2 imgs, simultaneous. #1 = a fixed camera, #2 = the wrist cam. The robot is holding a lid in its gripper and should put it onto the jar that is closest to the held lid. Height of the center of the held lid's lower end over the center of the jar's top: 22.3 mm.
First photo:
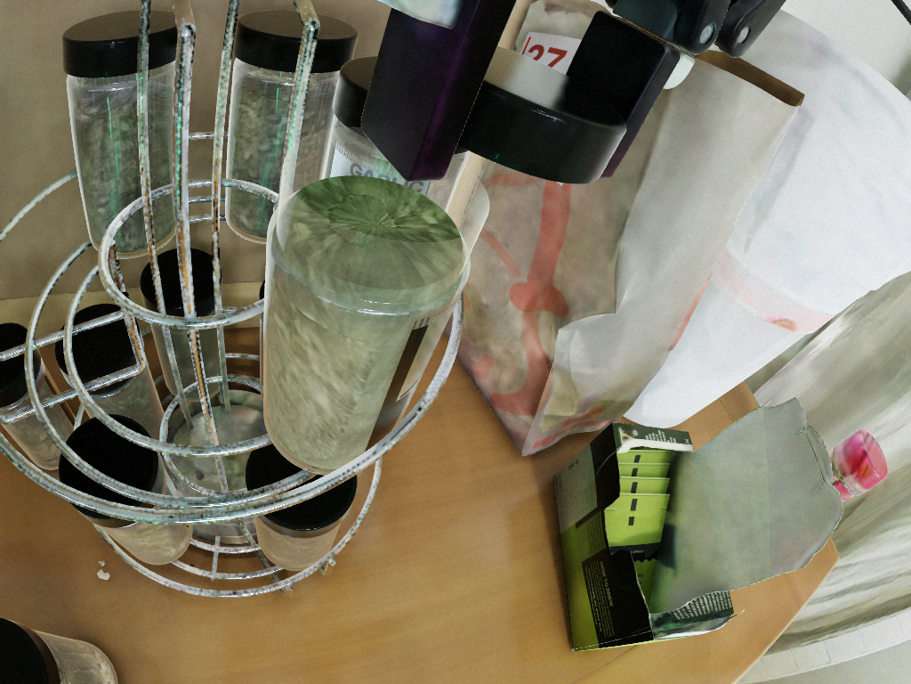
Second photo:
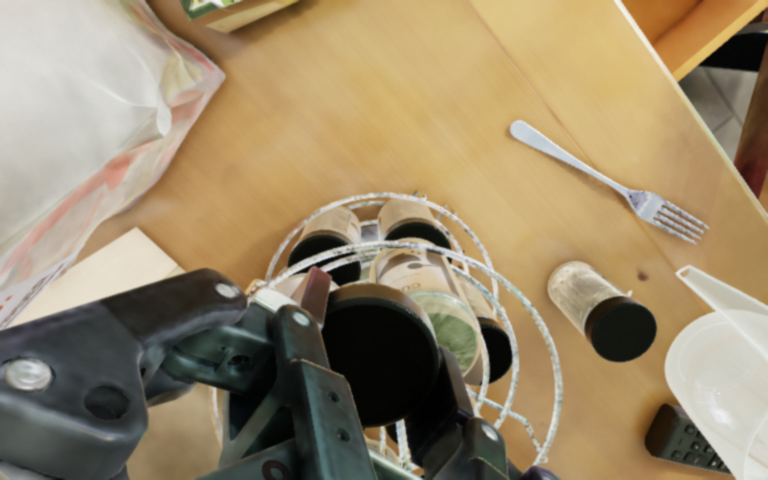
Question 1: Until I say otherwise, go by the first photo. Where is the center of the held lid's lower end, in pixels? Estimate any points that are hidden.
(505, 124)

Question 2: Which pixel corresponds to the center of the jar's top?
(375, 224)

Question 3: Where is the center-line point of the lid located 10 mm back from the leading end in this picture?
(524, 84)

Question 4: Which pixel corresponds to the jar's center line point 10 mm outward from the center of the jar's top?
(387, 183)

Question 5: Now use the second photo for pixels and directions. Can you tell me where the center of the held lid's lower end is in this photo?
(366, 346)

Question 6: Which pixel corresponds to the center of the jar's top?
(427, 347)

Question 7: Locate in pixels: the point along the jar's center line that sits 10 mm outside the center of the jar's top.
(431, 361)

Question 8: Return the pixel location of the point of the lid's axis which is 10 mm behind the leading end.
(366, 362)

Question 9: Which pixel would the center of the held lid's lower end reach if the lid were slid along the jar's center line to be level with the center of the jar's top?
(366, 317)

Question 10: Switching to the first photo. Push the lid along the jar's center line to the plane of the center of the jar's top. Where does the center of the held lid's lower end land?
(469, 206)

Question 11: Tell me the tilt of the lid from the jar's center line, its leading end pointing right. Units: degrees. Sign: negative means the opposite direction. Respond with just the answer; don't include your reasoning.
-0.2

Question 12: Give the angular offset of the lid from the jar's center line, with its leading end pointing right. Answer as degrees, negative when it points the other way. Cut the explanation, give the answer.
-0.2

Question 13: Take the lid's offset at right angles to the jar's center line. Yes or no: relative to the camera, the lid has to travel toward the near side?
Yes

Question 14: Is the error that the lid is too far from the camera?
Yes

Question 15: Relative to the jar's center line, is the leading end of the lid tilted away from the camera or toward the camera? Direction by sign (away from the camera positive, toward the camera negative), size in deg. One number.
-1.1

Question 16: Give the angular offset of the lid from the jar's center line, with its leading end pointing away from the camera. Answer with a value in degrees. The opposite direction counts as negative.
-1.1
